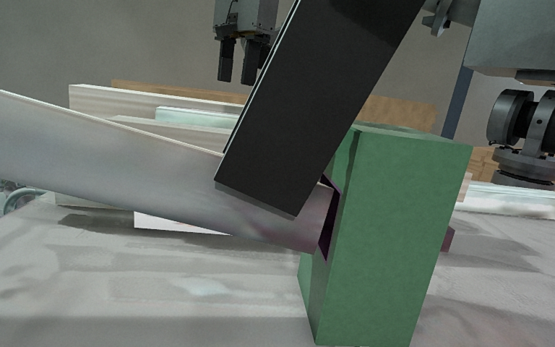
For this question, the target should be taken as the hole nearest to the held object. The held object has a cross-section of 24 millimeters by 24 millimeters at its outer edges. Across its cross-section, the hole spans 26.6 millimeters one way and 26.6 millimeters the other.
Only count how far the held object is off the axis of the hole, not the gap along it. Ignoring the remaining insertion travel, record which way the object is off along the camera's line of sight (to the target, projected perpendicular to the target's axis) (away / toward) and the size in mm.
Toward, 3.4 mm

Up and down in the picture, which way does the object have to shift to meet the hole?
Up

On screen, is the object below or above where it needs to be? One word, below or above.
below

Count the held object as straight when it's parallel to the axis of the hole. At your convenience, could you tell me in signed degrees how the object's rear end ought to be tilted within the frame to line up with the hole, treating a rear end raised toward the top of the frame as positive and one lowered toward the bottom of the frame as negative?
-9°

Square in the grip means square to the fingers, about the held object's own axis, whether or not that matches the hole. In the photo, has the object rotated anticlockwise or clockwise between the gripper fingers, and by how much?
It has rotated 13° anticlockwise between the fingers.

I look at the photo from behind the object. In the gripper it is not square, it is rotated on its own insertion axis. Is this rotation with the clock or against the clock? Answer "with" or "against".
against

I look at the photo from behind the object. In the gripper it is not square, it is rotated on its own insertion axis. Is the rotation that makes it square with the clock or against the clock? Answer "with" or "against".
with

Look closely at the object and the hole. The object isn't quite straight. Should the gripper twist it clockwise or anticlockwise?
clockwise

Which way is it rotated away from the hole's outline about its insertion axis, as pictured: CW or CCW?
CCW

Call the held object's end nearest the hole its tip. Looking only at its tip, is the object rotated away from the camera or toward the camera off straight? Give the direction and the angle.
Away from the camera, 4°

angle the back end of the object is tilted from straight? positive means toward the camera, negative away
+4°
